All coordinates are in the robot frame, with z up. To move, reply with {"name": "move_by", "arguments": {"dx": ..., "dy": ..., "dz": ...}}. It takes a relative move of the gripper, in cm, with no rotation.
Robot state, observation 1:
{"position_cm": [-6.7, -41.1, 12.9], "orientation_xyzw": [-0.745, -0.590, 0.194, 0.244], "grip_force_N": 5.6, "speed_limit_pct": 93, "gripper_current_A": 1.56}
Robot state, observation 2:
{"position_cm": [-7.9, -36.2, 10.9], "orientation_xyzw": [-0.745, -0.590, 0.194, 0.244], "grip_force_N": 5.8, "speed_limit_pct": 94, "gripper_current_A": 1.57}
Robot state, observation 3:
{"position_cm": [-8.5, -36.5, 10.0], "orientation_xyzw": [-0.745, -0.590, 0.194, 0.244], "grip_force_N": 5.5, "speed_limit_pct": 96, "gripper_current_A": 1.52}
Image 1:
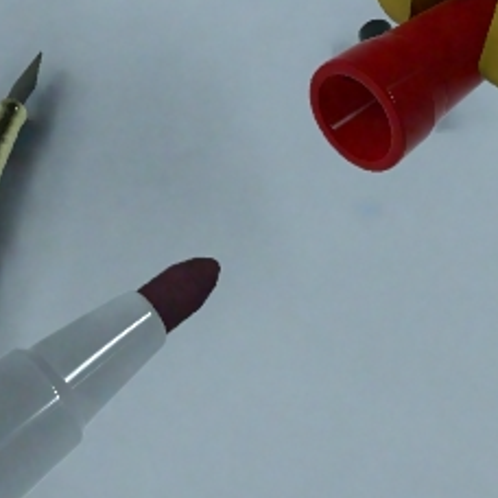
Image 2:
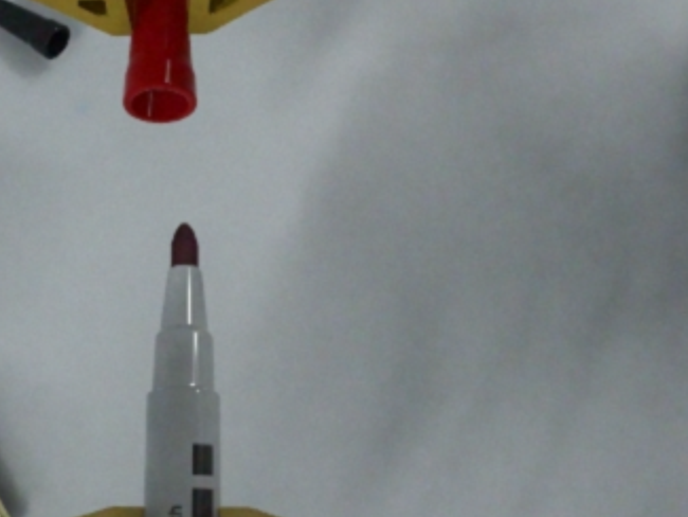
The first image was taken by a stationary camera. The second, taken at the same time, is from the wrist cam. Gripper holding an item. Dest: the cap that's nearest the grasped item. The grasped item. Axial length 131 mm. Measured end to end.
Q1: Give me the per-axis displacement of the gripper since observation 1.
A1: [-1.8, 4.6, -2.9]
